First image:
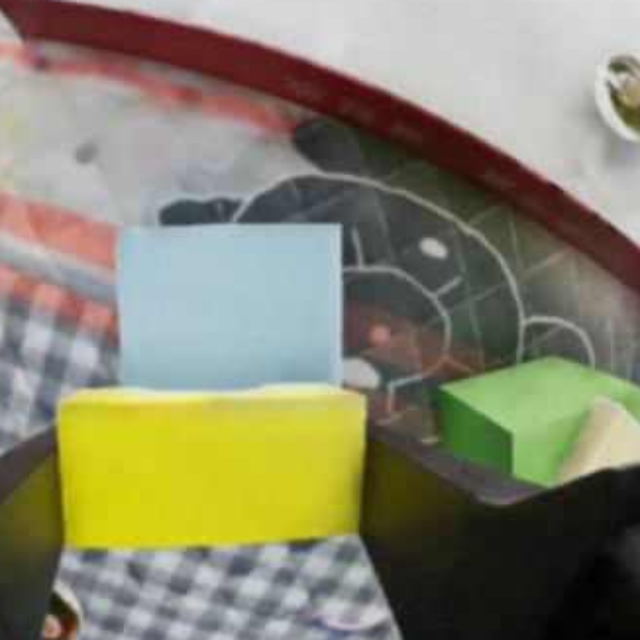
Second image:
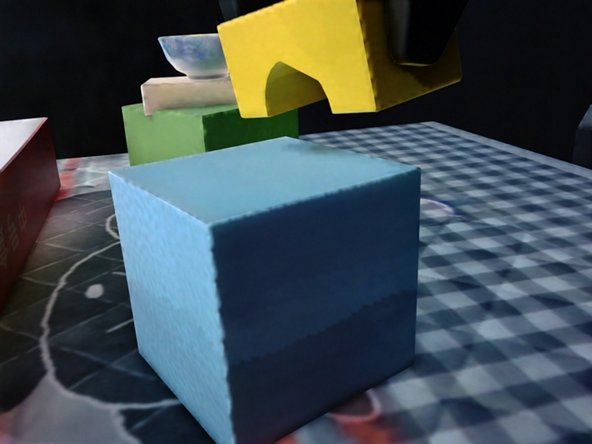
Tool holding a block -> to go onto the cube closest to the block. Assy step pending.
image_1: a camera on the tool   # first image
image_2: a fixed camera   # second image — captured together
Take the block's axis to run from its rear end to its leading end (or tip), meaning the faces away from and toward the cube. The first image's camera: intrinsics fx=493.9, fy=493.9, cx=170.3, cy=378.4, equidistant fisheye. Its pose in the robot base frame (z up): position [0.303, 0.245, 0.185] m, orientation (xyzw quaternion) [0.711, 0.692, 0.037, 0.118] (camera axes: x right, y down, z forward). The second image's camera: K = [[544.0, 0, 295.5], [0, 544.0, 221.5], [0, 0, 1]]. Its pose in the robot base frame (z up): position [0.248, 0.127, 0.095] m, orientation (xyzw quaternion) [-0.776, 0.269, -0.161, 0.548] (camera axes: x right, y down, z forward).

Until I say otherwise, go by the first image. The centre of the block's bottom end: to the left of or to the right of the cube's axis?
Left

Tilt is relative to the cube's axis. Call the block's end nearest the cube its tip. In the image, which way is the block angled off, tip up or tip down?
Tip down

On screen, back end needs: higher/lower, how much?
Lower, 8°

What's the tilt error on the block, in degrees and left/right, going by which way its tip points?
7° left

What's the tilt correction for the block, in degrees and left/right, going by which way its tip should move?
7° right

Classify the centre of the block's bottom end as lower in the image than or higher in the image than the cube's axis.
Lower

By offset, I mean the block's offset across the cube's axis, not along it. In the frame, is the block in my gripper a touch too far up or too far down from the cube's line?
down
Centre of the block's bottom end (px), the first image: (204, 445)
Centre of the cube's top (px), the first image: (231, 341)
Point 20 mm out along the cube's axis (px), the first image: (232, 354)
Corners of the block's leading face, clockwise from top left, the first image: (78, 388), (323, 382), (320, 495), (85, 504)
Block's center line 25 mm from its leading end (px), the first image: (216, 473)
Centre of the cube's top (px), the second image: (257, 168)
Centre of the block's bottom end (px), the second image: (339, 101)
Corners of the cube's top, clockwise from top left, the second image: (105, 169), (286, 135), (423, 166), (207, 225)
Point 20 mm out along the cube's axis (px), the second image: (252, 90)
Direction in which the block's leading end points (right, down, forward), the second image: [0.23, 0.92, 0.31]
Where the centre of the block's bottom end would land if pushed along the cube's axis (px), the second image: (340, 157)
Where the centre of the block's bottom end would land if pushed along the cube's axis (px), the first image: (207, 426)

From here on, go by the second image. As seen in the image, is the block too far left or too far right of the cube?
Too far right
